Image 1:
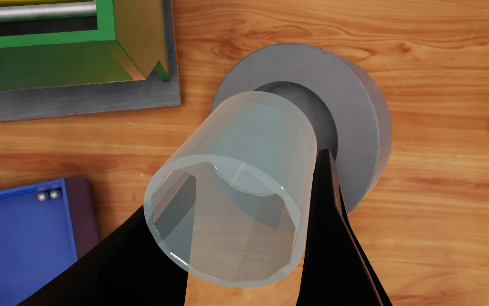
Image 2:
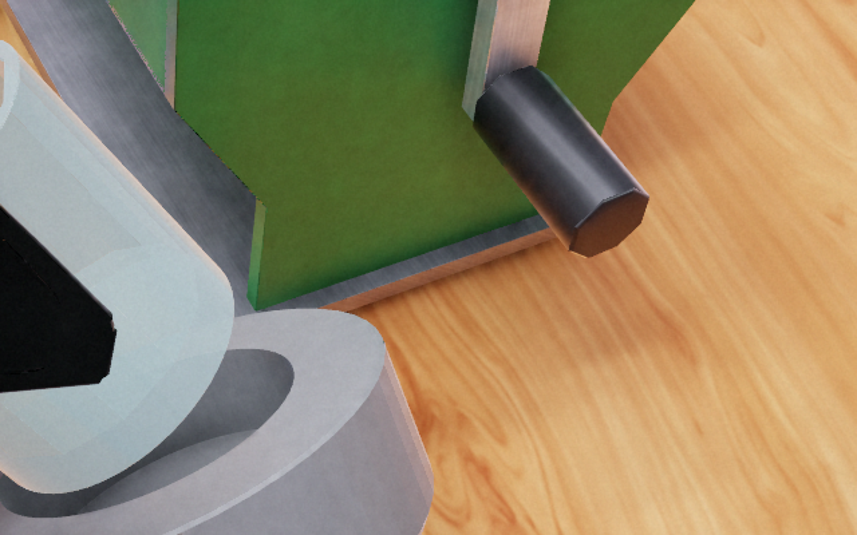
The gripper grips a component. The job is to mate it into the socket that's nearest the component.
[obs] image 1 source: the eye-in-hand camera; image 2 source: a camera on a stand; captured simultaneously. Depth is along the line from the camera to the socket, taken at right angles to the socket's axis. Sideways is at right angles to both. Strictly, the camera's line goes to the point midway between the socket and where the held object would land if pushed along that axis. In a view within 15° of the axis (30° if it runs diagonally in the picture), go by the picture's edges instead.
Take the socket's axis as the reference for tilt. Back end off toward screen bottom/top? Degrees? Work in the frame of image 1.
Toward screen bottom, 22°
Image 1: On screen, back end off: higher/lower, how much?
Lower, 22°
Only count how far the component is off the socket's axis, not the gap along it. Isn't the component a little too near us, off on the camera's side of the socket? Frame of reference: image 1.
No
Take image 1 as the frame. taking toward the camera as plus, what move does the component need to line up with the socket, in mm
+5.8 mm
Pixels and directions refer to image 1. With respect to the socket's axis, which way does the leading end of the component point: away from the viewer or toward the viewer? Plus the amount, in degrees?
12° away
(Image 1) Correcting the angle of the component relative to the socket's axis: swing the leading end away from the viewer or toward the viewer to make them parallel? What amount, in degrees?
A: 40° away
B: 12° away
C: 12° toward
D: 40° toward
C
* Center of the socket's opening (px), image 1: (279, 141)
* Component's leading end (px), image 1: (259, 146)
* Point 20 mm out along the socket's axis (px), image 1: (261, 145)
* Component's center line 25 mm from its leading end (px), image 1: (247, 170)
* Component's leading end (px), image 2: (113, 367)
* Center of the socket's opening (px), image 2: (147, 426)
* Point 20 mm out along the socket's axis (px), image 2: (108, 342)
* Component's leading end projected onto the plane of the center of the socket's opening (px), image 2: (137, 420)
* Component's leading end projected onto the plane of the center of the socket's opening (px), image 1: (270, 143)
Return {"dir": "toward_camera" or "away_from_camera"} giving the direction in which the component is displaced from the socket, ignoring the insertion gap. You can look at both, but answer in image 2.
{"dir": "away_from_camera"}
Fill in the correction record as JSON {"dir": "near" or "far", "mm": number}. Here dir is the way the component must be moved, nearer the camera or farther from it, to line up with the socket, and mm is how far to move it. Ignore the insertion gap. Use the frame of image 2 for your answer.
{"dir": "near", "mm": 5.7}
